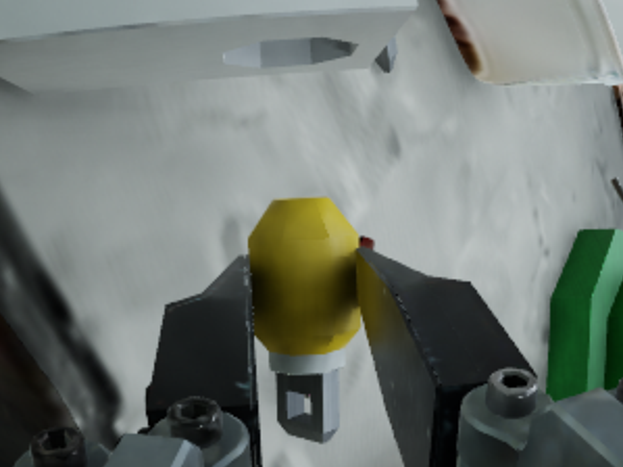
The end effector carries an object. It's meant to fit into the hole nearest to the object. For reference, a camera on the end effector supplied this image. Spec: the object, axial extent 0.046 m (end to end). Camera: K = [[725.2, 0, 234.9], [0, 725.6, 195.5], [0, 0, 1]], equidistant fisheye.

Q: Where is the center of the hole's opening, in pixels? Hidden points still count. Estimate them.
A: x=289, y=53
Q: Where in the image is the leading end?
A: x=300, y=197
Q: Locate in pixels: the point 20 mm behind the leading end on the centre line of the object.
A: x=304, y=304
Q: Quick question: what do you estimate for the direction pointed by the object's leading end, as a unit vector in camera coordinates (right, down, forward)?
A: [-0.04, -1.00, -0.01]
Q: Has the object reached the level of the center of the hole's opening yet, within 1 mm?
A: No
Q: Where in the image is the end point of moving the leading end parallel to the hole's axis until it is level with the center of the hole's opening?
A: x=289, y=51
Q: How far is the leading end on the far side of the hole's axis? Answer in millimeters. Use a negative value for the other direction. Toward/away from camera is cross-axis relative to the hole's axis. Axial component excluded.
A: -2.2
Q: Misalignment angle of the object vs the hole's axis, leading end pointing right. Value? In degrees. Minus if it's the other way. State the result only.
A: 2
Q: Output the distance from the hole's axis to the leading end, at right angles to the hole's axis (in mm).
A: 2.2
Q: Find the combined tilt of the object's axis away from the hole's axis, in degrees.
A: 2
